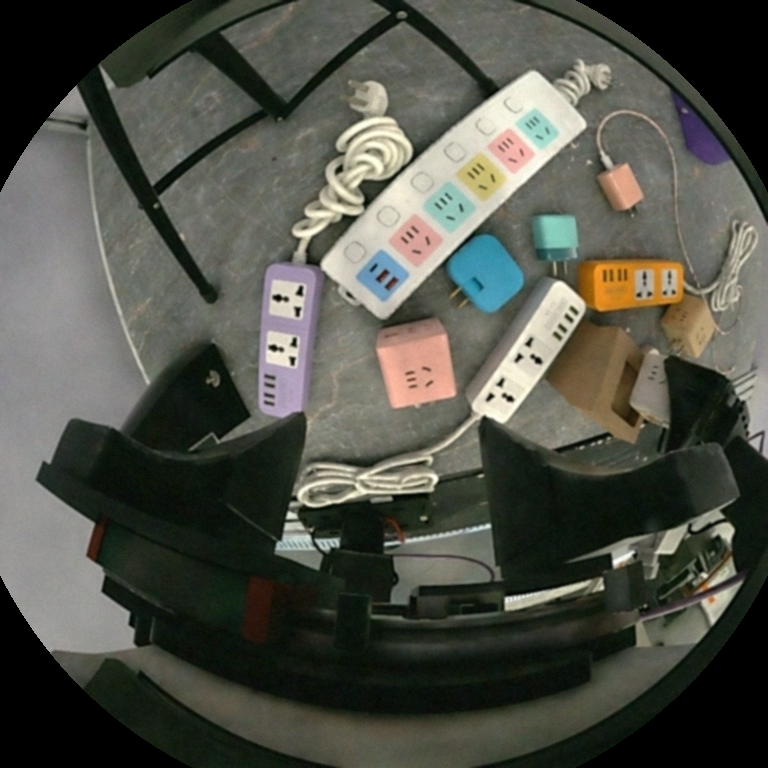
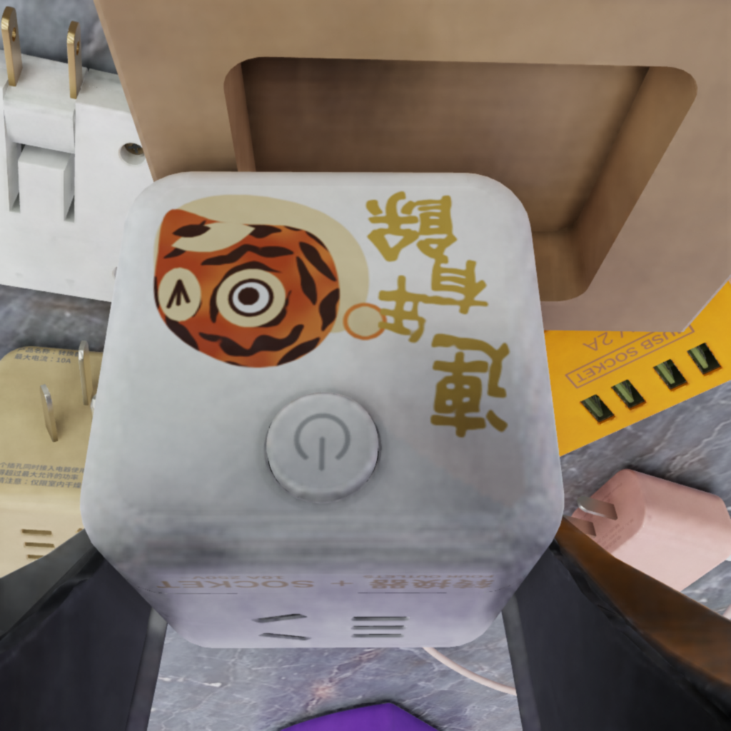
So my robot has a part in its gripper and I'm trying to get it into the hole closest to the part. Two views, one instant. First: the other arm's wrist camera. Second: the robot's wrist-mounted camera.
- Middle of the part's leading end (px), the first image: [645, 386]
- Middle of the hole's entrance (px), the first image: [632, 392]
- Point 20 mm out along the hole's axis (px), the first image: [647, 395]
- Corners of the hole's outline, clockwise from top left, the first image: [628, 351], [651, 377], [634, 429], [609, 408]
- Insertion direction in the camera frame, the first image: [-0.15, -0.13, 0.98]
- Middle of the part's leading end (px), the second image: [332, 272]
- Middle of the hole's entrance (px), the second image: [439, 206]
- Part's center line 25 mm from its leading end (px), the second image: [330, 404]
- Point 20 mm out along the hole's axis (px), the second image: [443, 318]
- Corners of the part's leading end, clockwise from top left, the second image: [158, 163], [497, 165], [456, 350], [214, 350]
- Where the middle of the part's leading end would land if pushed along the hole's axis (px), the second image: [333, 251]
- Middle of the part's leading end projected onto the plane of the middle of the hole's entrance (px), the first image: [642, 386]
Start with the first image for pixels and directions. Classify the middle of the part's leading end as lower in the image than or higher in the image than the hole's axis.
Higher
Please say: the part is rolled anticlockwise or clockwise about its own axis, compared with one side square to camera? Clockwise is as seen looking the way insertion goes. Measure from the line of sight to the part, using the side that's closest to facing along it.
Clockwise
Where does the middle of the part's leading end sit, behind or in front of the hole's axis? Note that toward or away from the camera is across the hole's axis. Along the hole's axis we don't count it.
Behind
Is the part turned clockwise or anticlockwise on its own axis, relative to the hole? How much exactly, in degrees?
1 deg anticlockwise
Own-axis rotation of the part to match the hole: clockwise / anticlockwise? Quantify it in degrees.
1 deg clockwise
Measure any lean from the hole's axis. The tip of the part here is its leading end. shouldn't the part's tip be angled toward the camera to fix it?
yes
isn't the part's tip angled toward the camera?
no
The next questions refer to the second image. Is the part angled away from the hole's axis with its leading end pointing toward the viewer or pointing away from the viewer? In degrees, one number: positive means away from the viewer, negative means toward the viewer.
4
